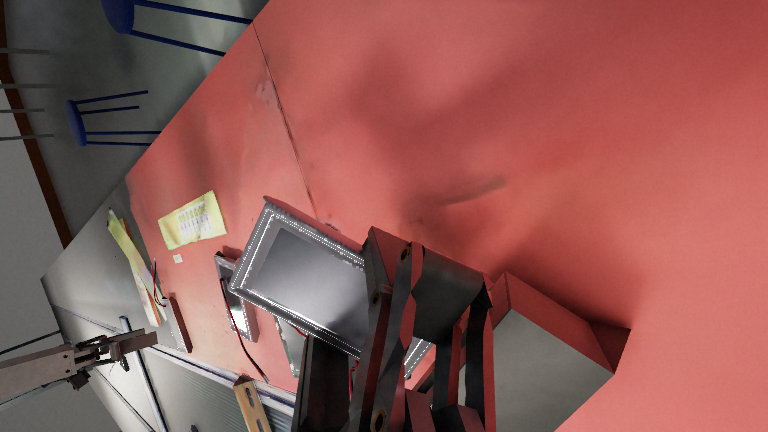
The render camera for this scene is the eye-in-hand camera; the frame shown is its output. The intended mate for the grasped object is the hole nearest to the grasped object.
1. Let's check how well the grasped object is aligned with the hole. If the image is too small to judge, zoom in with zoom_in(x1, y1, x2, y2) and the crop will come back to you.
zoom_in(190, 102, 520, 432)
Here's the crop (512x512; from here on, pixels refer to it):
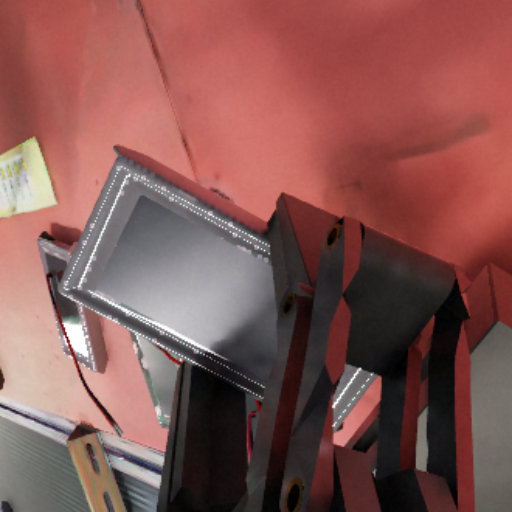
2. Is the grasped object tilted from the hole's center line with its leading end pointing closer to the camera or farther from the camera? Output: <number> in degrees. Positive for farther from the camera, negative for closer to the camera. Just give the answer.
8
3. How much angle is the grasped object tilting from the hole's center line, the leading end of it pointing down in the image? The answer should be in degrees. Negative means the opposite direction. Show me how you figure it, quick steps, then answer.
Leading end at (381, 375)
50 mm back along its center line: (258, 308)
If it were straight, that would be at (264, 297)
The difference has a component of 12.6 px down in the image
At about 2.89 px/mm, that's 12.6 / 2.89 = 4.4 mm
Its back end leans asin(4.4 / 50) = 5° that way, so its leading end points up in the image
Answer: -5
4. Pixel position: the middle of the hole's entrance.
(387, 414)
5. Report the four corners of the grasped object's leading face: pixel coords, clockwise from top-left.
(425, 314), (426, 322), (341, 433), (341, 423)
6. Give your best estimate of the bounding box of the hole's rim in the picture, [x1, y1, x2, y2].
[341, 351, 433, 480]
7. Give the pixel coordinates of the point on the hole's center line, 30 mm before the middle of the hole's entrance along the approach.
(314, 365)
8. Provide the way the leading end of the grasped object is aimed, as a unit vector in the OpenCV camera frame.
[0.87, 0.49, 0.06]
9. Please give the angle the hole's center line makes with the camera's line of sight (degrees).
76°
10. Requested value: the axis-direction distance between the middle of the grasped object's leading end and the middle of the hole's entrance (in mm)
8.0 mm
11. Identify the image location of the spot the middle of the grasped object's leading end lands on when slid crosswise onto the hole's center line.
(367, 401)
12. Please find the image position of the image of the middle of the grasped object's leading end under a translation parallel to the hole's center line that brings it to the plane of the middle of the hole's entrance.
(401, 388)
